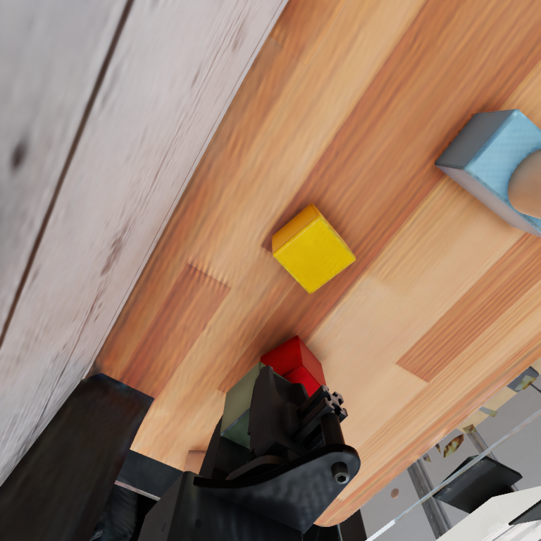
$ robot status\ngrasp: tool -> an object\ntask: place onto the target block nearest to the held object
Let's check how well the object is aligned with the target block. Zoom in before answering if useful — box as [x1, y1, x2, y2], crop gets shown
[150, 270, 370, 490]
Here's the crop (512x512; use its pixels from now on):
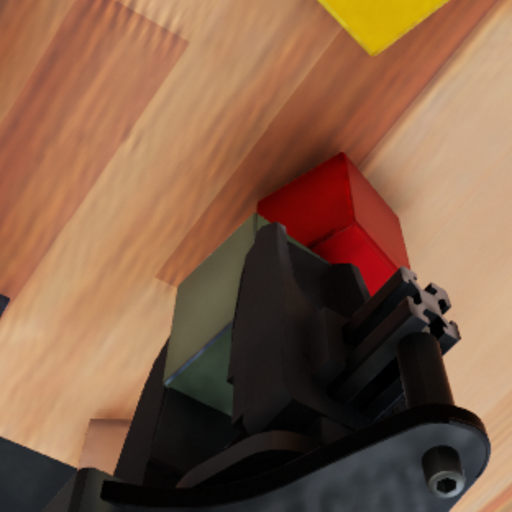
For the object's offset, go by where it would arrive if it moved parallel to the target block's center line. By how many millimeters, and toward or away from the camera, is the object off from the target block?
7.2 mm toward the camera.
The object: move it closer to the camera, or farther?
Farther
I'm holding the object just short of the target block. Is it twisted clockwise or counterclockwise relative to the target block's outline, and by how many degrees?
Counterclockwise, 13 degrees.
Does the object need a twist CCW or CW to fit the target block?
It needs a 13° twist CW.
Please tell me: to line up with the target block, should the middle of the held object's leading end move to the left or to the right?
right
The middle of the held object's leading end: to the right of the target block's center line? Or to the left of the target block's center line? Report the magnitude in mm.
left, 17.9 mm
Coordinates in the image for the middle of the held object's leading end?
[262, 279]
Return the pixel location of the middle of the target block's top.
[336, 287]
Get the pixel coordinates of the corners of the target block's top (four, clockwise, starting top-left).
[251, 278], [353, 220], [419, 296], [320, 348]
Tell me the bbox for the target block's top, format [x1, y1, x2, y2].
[251, 220, 419, 348]
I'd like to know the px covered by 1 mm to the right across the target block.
4.0
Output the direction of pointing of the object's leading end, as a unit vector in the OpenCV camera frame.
[-0.02, -0.38, 0.93]
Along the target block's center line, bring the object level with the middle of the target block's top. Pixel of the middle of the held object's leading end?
[262, 267]
